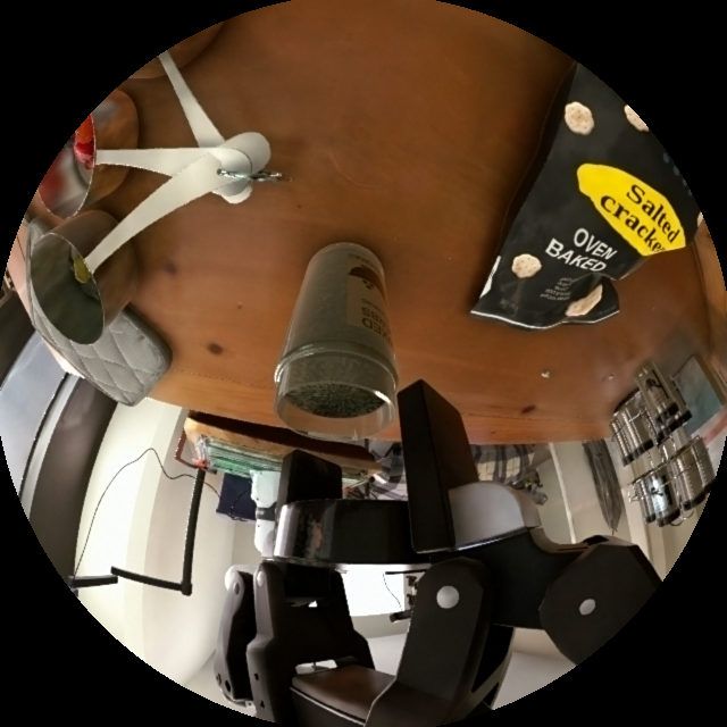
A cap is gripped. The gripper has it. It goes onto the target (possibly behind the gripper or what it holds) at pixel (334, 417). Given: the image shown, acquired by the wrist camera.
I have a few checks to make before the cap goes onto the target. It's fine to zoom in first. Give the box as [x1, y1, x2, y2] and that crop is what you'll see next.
[190, 250, 550, 610]
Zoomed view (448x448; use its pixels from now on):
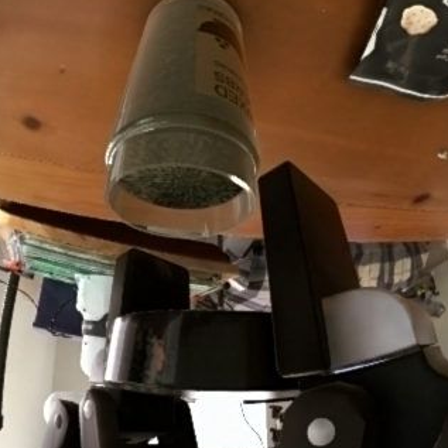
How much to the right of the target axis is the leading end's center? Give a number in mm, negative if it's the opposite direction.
9.8
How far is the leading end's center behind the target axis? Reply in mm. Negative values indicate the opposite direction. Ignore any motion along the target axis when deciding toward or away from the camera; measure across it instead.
-4.4
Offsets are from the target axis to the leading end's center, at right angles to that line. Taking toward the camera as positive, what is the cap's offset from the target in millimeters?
4.4 mm
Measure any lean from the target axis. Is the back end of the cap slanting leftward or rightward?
It slants leftward.
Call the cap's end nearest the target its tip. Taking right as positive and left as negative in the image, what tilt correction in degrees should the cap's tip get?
-3°
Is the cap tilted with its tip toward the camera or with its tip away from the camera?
It's tilted 8° with its tip away from the camera.
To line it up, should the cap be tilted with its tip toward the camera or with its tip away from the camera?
Tilt it 8° with its tip toward the camera.
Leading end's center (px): (220, 340)
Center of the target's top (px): (179, 208)
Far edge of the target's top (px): (182, 238)
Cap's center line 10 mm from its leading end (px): (218, 386)
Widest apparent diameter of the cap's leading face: 219 px
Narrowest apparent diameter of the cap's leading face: 48 px
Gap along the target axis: 34.0 mm
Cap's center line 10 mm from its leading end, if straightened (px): (221, 386)
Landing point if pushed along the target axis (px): (217, 201)
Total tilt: 8°
